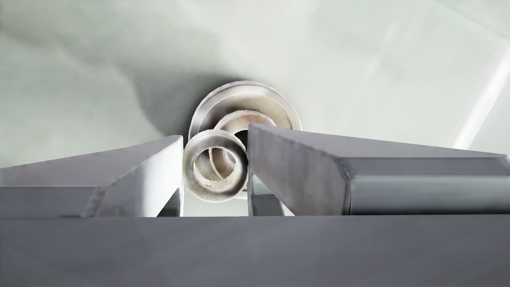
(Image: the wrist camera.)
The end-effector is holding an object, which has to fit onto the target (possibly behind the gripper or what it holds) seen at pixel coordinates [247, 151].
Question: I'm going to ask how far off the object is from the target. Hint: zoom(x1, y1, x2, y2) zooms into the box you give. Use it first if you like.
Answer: zoom(120, 60, 340, 280)
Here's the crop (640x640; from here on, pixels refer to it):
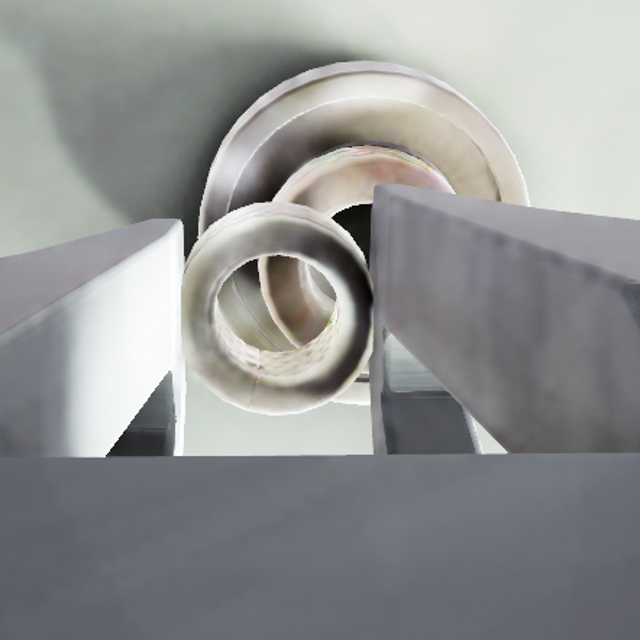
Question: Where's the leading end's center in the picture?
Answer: (276, 294)
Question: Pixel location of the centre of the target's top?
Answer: (371, 267)
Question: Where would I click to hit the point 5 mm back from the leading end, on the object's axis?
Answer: (277, 307)
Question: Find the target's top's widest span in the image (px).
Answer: 224 px
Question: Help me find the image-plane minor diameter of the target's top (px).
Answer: 216 px
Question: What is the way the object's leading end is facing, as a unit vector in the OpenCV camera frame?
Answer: [-0.08, -0.19, 0.98]
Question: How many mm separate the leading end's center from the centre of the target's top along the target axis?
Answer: Can't tell exactly from nearly end-on: probably 0 to 10 mm. A side view would help.
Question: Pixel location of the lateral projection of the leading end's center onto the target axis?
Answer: (372, 272)
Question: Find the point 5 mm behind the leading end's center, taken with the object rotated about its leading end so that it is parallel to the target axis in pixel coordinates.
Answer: (276, 308)
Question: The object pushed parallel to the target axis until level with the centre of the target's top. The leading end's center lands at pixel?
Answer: (276, 289)
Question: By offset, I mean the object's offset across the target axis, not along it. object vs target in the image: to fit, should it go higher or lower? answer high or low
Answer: high
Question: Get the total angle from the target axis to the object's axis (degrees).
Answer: 1 degree
